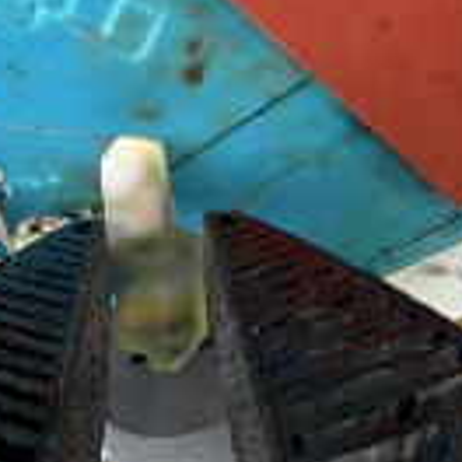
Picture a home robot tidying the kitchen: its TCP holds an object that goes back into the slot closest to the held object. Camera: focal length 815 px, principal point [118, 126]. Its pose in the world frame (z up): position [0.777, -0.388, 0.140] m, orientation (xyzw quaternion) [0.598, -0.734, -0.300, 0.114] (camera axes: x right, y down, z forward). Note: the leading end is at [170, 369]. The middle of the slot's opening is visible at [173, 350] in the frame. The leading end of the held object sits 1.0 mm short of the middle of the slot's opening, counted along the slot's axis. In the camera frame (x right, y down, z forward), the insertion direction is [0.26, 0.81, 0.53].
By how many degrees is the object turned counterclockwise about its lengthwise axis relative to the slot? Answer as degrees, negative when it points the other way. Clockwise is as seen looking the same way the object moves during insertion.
1

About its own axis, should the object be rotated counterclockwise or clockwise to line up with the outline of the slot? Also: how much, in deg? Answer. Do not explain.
Clockwise, 1°

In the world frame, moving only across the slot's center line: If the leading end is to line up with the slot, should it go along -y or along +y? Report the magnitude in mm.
+y, 0.5 mm

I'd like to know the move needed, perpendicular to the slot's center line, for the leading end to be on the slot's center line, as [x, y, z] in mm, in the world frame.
[0.0, 0.5, -4.9]

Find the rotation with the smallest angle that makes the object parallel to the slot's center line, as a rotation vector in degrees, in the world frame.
[0, -7, 2]

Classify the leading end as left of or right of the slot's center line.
Left

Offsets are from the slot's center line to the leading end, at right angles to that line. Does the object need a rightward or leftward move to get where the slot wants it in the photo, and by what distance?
Rightward, 1.5 mm

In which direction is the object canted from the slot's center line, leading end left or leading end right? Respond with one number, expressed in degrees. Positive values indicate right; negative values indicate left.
-5

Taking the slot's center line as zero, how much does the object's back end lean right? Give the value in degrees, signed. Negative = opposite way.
5

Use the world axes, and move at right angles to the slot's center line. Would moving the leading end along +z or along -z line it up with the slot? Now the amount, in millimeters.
-z, 4.9 mm

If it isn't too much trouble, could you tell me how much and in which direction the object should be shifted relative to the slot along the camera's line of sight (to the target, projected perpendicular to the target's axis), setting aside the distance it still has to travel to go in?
4.7 mm away from the camera

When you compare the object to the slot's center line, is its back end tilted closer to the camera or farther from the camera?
Farther

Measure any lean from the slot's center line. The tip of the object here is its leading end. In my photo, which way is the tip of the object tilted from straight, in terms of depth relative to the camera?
Toward the camera

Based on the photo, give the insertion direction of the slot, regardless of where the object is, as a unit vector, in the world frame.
[-1.00, 0.00, 0.00]
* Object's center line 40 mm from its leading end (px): [124, 168]
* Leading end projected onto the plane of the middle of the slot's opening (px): [171, 373]
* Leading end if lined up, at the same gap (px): [171, 346]
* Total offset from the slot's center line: 5.0 mm
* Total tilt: 8°
